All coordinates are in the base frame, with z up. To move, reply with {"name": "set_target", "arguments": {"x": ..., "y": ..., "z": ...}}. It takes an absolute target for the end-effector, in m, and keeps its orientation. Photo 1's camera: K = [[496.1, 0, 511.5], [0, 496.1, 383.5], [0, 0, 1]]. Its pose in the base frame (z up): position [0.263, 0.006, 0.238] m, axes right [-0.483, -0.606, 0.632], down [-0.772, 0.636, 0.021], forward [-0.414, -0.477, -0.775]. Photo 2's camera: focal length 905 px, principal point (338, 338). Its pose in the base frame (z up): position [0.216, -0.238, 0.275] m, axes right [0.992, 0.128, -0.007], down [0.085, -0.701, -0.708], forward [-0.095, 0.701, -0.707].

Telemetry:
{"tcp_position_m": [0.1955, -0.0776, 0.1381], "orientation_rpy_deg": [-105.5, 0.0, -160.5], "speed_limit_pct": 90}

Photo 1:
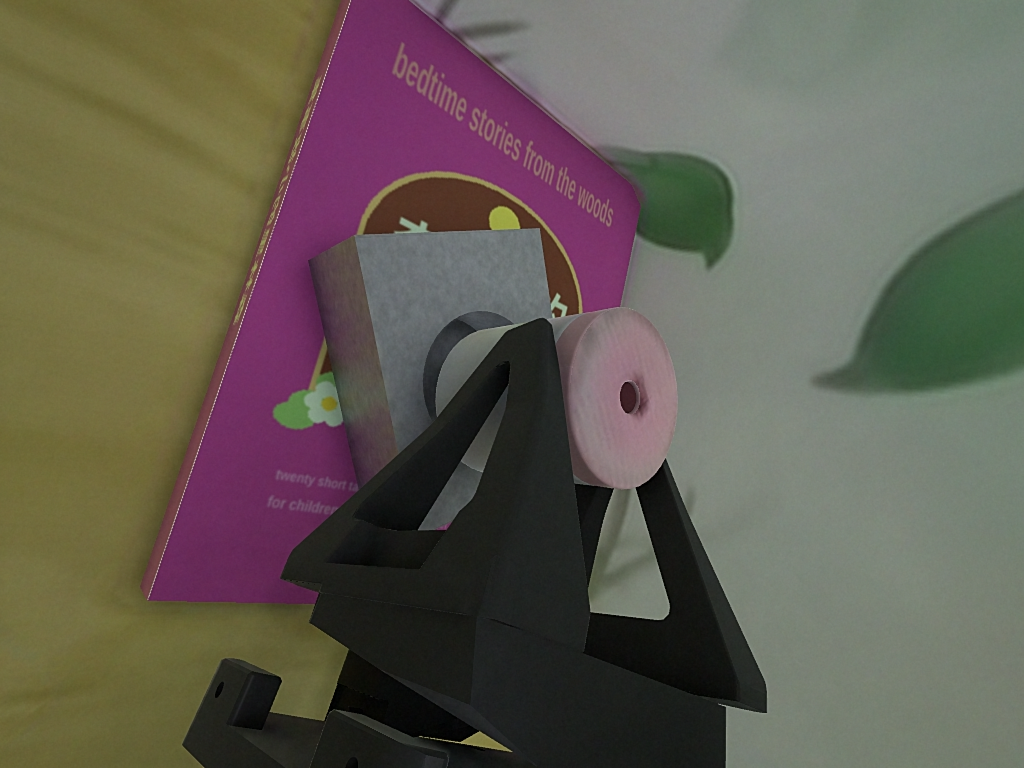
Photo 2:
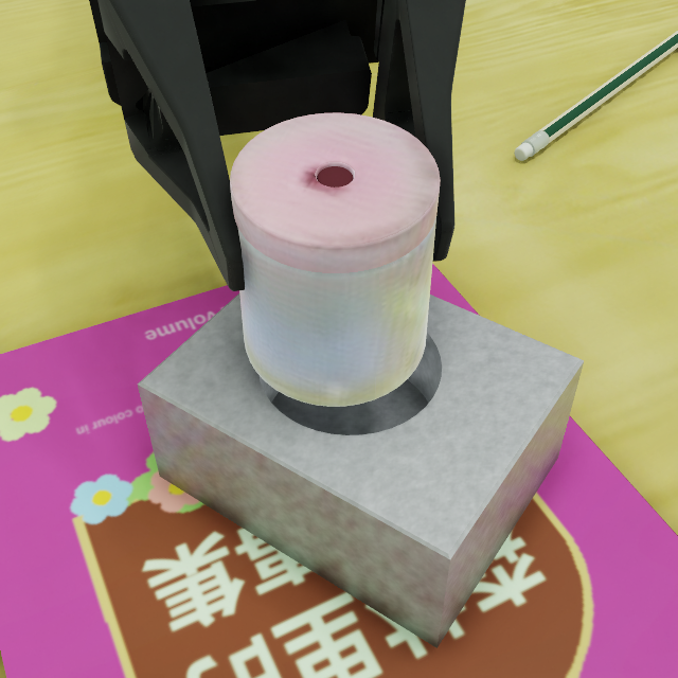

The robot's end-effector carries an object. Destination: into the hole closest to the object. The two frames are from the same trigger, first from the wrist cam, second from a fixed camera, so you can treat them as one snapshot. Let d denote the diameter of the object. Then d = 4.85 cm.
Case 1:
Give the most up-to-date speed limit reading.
90%
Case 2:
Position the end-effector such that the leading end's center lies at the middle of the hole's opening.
{"name": "set_target", "arguments": {"x": 0.2001, "y": -0.0819, "z": 0.1327}}
